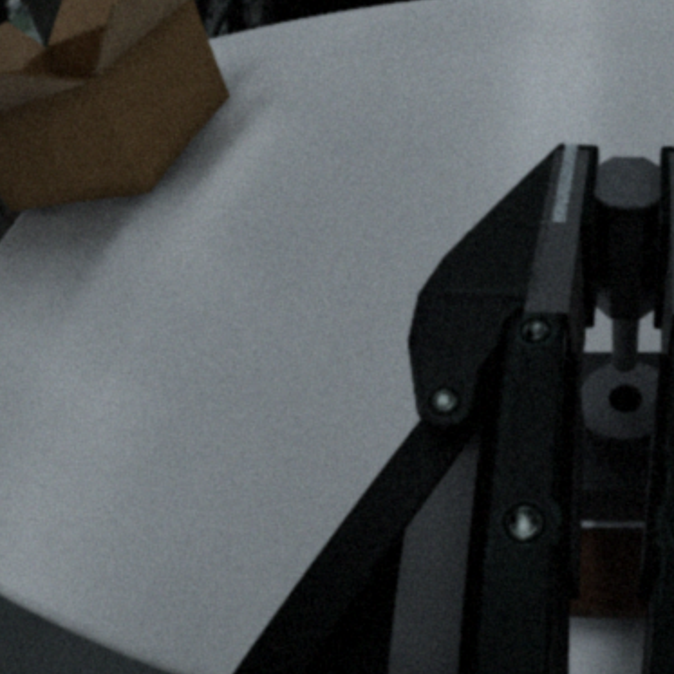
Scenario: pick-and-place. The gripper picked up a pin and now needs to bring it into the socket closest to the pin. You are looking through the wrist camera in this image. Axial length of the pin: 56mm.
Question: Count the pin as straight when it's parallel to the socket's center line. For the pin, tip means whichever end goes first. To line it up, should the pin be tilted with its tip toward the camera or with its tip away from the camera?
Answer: Tilt it 2° with its tip toward the camera.
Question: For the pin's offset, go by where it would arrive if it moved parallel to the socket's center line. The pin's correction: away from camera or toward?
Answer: Toward the camera.
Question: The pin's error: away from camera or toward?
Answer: Away from the camera.
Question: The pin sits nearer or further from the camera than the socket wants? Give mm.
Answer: Further, 2.0 mm.
